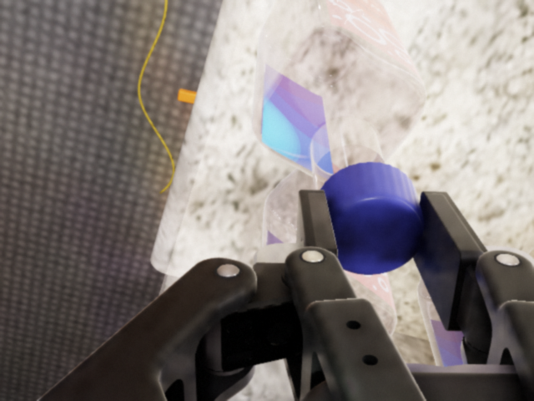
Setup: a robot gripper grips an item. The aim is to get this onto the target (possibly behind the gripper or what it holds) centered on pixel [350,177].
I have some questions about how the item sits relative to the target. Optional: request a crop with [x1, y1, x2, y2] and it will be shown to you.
[250, 90, 460, 300]
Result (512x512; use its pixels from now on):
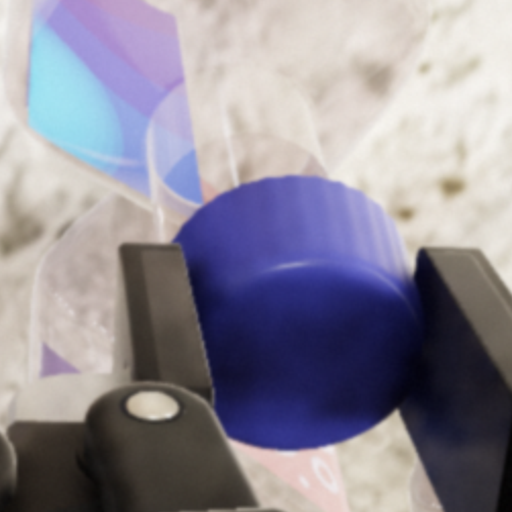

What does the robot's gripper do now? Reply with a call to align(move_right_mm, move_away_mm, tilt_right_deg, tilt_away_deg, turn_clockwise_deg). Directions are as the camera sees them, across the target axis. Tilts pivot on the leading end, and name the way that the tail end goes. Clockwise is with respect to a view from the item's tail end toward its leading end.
align(-3.4, 4.3, 0, -2, 0)

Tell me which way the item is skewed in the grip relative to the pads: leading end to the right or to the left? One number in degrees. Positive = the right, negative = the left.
1
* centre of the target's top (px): [243, 212]
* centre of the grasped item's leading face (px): [283, 278]
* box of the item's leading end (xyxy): [161, 175, 407, 372]
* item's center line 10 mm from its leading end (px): [293, 327]
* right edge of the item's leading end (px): [407, 254]
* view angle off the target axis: 33°
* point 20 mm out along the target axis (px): [259, 293]
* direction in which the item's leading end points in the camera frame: [0.01, -0.59, 0.81]

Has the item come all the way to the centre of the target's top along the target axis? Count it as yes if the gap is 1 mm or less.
no
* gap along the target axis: 24 mm
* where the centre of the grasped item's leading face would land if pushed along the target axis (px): [262, 182]
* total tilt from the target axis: 2°
